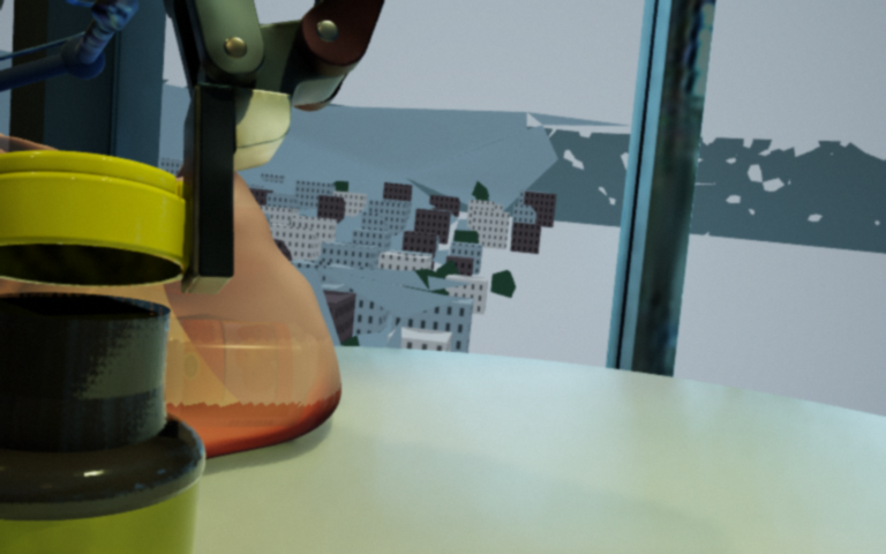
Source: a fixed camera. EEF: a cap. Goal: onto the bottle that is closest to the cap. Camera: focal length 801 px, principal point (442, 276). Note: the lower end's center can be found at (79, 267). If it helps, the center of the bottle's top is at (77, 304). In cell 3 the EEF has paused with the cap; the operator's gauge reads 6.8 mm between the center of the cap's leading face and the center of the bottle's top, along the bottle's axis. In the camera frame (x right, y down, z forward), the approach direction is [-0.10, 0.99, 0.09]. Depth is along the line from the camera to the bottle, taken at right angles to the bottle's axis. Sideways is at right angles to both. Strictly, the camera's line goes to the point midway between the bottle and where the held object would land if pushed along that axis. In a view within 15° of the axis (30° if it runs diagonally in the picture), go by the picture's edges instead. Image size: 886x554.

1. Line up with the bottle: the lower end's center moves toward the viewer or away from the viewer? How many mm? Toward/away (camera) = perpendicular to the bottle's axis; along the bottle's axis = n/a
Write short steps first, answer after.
Lower end at (79, 267), bottle at (77, 304)
Gap along the axis ≈ 6.8 mm
Pushed straight on, it lands at (77, 303)
Its miss has a component of 0.7 px away from the viewer
Scale that way ≈ 0.8 px/mm
Offset = 0.7 / 0.8 = 0.9 mm
Answer: Toward, 0.9 mm
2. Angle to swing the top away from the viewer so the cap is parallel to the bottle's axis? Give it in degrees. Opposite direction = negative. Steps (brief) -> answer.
If it were straight, the cap would be seen about 84° from end-on
It's seen about 102° from end-on
Its top leans 102 - 84 = 18° away from the viewer, so its lower end points toward the viewer
Answer: -18
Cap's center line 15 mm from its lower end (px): (84, 189)
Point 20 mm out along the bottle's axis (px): (83, 196)
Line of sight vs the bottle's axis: 81°
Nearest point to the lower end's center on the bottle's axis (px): (79, 267)
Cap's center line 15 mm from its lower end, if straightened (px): (84, 186)
